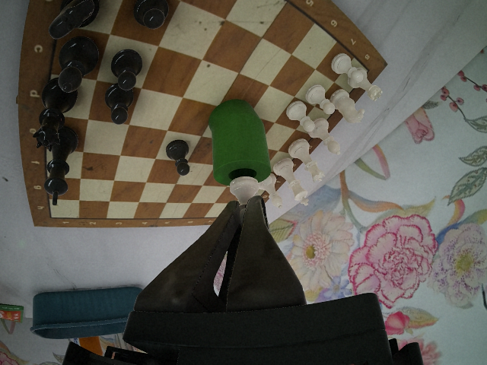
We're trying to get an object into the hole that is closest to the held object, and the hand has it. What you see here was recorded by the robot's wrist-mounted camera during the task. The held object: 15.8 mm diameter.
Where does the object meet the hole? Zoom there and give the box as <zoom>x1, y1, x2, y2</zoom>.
<zoom>190, 130, 290, 230</zoom>
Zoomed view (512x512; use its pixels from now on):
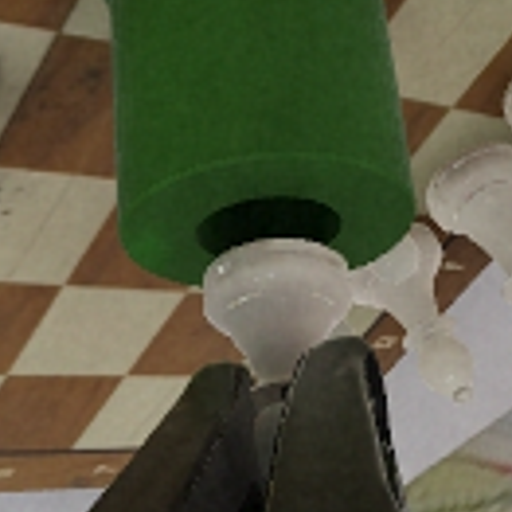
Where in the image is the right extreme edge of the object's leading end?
x=349, y=268
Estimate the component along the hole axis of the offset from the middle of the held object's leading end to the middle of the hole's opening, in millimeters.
7.3
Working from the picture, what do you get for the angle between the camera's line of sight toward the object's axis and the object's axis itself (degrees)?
60.3
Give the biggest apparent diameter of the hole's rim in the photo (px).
147
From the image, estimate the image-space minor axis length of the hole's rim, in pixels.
64
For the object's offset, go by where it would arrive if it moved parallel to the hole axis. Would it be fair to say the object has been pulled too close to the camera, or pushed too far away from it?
pulled
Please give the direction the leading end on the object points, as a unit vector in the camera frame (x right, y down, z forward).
[-0.07, -0.86, 0.50]
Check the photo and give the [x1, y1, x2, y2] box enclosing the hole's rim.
[195, 196, 341, 262]
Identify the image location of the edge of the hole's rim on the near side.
x=265, y=197
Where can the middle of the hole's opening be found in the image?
x=268, y=231
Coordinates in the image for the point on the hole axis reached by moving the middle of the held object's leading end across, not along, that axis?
x=274, y=290
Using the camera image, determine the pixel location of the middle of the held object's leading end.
x=276, y=275
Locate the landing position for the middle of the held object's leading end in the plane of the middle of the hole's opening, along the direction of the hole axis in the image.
x=270, y=214
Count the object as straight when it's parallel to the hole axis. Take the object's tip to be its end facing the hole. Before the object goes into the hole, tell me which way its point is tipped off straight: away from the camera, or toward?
Away
